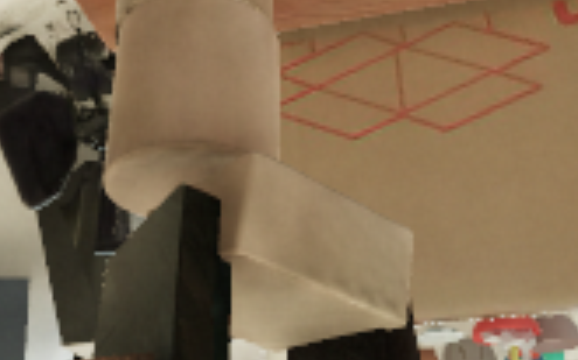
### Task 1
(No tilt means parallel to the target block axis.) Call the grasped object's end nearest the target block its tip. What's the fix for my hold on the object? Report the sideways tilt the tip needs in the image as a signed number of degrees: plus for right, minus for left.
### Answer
-10°

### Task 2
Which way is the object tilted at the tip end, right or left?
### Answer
Right

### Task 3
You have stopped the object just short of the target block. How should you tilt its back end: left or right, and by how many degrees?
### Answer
Right, 10°

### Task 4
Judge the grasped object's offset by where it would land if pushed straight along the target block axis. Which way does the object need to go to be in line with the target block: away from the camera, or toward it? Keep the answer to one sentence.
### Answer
It needs to go away from the camera.

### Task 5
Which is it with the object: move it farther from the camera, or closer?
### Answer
Move it farther from the camera, 6.2 mm.

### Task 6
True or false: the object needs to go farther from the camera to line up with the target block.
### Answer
True

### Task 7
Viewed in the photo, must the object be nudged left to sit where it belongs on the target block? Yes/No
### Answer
Yes
